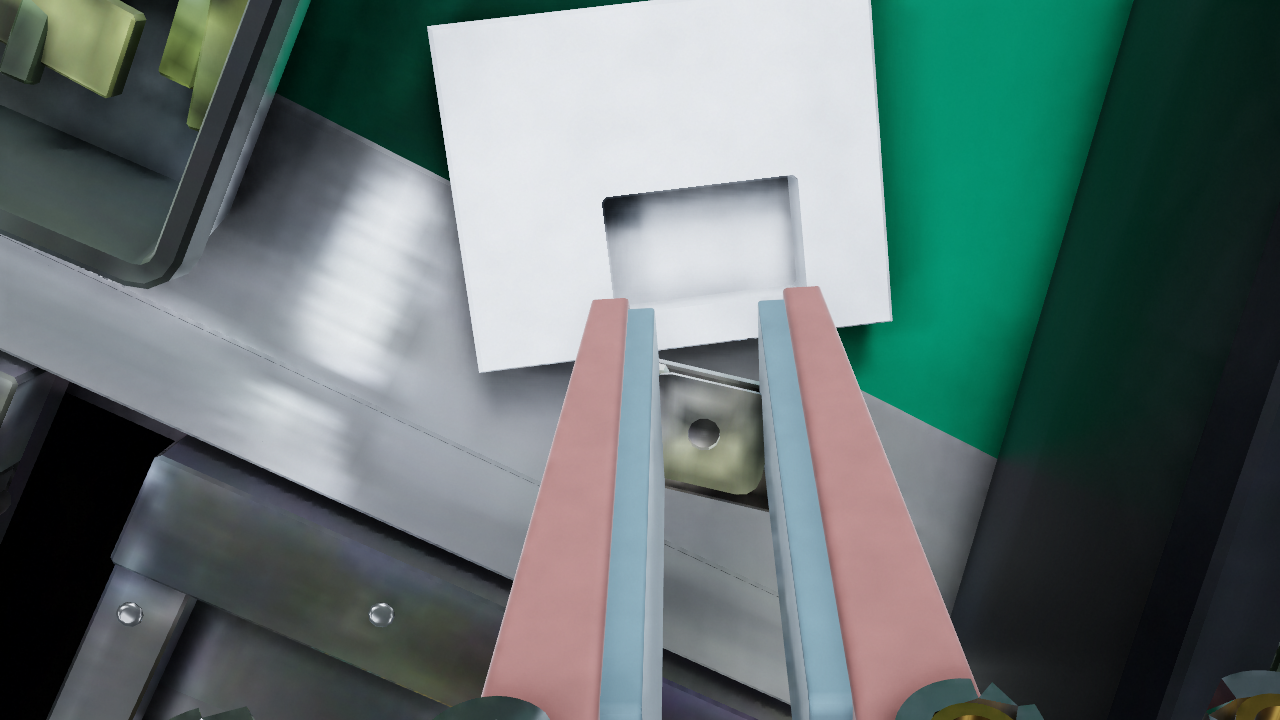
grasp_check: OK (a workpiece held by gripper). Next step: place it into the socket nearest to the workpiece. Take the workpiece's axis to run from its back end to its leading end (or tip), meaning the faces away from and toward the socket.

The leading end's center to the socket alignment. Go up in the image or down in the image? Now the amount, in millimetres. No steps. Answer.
up, 21.0 mm
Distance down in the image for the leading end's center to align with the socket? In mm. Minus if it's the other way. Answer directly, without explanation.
-21.0
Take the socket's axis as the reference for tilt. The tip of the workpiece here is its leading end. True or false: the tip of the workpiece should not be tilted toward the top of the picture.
False
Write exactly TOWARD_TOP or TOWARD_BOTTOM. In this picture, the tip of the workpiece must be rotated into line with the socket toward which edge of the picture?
TOWARD_TOP
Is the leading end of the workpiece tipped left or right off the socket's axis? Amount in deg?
right, 6.7 deg
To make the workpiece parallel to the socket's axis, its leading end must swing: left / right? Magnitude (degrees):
left, 6.7 deg
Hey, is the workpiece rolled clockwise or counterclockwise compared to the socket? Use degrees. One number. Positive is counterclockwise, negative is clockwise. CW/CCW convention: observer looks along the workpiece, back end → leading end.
-19.3
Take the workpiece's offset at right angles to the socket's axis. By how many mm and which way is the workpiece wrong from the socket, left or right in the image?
4.0 mm left
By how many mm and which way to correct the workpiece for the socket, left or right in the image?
4.0 mm right
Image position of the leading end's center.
(693, 427)
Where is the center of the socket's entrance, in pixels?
(705, 245)
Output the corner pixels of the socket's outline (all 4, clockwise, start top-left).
(601, 197), (797, 174), (807, 291), (615, 315)
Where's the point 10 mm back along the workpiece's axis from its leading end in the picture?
(692, 439)
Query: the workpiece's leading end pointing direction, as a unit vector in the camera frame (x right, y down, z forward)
[0.06, -0.09, 0.99]
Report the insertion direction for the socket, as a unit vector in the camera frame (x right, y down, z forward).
[-0.06, -0.21, 0.98]
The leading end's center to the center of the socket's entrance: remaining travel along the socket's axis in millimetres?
Hard to tell when looking along the axis: probably 16 to 34 mm. A look from the side would settle it.
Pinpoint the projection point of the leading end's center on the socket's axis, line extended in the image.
(727, 265)
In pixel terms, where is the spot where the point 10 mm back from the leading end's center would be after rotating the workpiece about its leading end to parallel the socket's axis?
(702, 449)
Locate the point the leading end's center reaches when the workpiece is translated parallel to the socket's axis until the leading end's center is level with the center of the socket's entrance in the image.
(677, 385)
